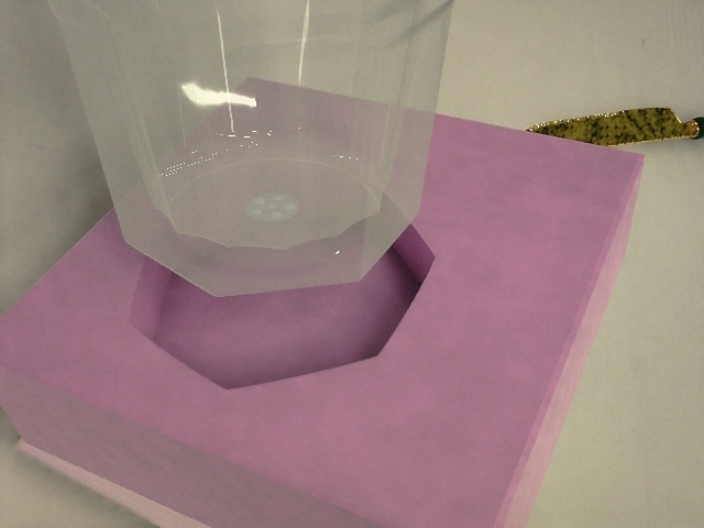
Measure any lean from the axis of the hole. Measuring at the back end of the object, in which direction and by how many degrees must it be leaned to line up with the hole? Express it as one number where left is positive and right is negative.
+7°
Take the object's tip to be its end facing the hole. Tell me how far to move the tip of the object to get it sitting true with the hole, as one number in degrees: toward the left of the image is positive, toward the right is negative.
-7°
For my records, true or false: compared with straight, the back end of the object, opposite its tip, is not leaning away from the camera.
False
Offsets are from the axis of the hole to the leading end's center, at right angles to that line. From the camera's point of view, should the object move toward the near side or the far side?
Toward the near side.
